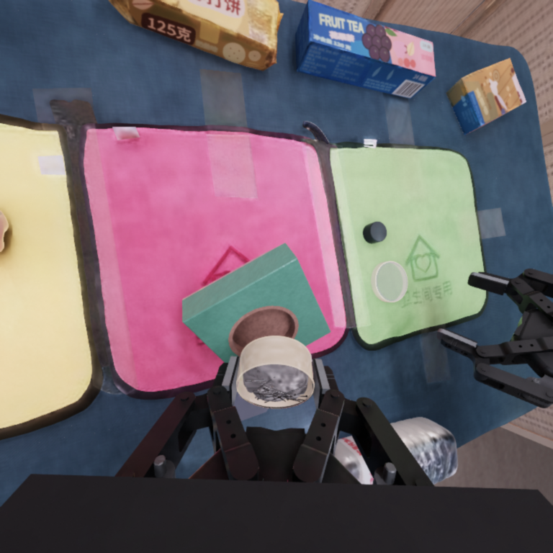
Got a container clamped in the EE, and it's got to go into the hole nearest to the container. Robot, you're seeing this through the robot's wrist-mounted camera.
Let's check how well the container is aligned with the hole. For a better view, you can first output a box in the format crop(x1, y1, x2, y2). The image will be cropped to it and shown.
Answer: crop(190, 260, 360, 430)
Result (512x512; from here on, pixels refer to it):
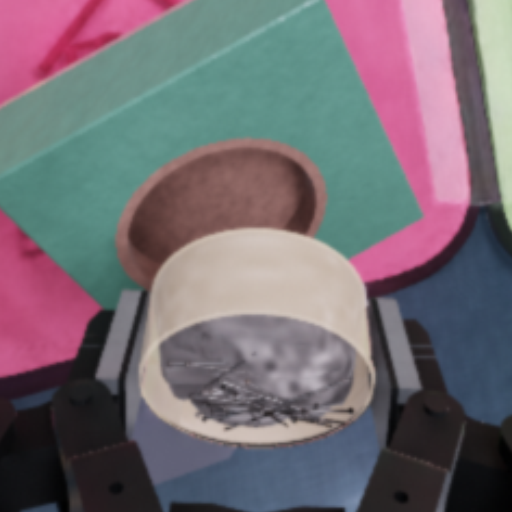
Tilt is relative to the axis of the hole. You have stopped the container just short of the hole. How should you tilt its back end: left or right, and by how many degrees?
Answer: Right, 18°
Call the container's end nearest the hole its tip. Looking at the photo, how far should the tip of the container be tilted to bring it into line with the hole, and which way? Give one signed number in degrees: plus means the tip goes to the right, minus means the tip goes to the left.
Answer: -18°
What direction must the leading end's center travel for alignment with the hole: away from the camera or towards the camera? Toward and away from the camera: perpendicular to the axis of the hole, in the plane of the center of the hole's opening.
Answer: away
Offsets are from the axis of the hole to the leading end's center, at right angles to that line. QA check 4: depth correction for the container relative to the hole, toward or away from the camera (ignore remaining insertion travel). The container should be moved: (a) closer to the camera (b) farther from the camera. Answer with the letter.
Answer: b
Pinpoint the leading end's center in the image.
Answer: [258, 301]
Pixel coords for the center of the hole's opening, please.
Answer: [225, 224]
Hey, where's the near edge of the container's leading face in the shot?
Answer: [233, 228]
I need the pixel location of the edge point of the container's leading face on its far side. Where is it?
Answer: [280, 364]
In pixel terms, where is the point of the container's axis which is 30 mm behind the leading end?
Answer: [256, 405]
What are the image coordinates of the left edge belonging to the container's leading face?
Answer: [156, 315]
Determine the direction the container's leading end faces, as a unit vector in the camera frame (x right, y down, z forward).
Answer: [0.02, -0.57, 0.82]
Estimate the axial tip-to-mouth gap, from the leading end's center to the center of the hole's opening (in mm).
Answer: 34 mm
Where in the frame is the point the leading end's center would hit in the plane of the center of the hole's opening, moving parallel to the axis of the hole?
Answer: [225, 214]
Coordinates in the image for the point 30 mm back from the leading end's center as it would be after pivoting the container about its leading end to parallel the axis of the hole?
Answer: [295, 399]
